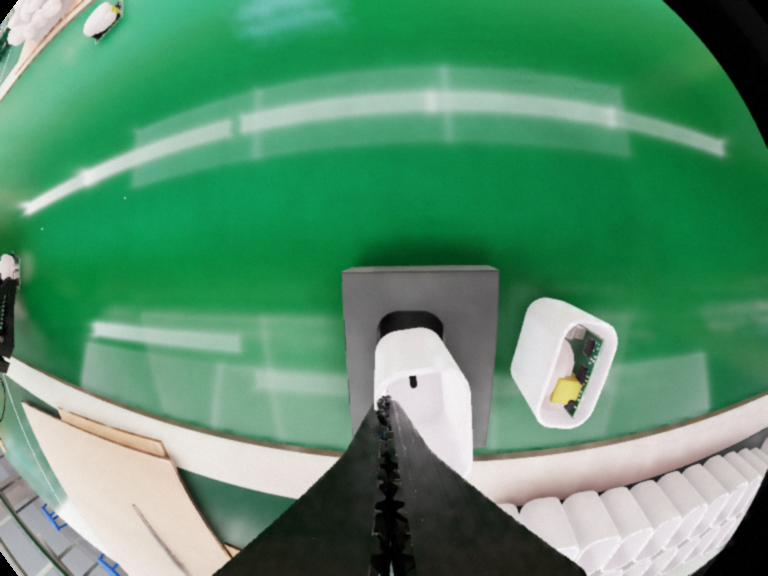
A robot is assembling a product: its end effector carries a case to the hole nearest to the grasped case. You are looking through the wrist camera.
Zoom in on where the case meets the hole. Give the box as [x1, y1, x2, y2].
[310, 240, 530, 460]
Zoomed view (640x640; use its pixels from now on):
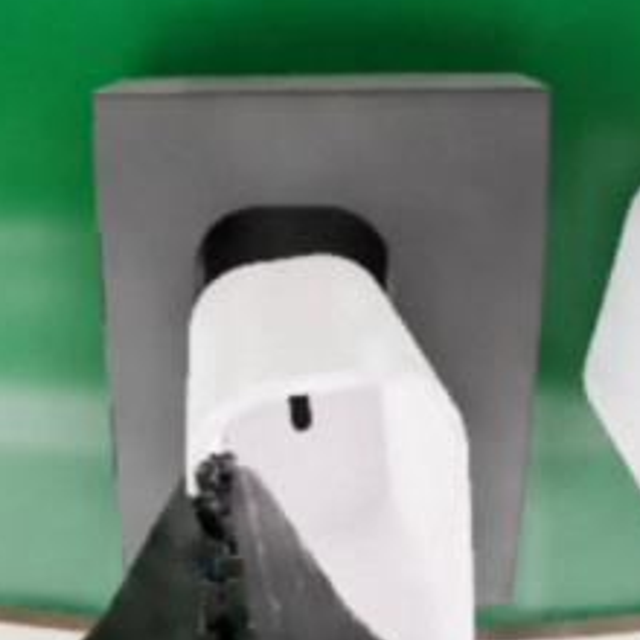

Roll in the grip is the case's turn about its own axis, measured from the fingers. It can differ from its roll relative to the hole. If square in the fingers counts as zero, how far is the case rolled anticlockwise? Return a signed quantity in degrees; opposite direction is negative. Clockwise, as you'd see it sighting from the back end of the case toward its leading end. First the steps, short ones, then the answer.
Across its leading end, its midline runs from x=205, y=422 to x=393, y=393
Square in the fingers, that would run from x=204, y=412 to x=394, y=403
So it's rolled about 7° anticlockwise
=> 7

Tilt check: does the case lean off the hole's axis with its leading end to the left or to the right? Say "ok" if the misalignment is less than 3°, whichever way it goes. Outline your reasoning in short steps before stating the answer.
Leading end at x=299, y=408
30 mm back along its center line: x=326, y=517
If it were straight, that would be at x=290, y=523
The difference has a component of 35.8 px to the right
At about 9.07 px/mm, that's 35.8 / 9.07 = 3.9 mm
Its back end leans asin(3.9 / 30) = 7° that way, so its leading end points to the left
=> left

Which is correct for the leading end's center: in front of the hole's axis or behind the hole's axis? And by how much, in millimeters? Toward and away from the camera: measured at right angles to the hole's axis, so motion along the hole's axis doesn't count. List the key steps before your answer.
Leading end at x=299, y=408, hole at x=292, y=361
Gap along the axis ≈ 3.6 mm
Pushed straight in, it lands at x=300, y=398
Its miss has a component of 35.9 px away from the viewer
Scale that way ≈ 6.38 px/mm
Offset = 35.9 / 6.38 = 5.6 mm
=> 5.6 mm behind

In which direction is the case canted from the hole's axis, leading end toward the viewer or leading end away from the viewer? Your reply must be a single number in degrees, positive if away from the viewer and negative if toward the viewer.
2

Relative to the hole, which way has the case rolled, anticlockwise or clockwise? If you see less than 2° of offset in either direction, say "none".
anticlockwise
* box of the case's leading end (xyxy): [192, 252, 400, 545]
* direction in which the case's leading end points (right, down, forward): [-0.01, -0.13, 0.99]
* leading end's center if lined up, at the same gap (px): x=291, y=371
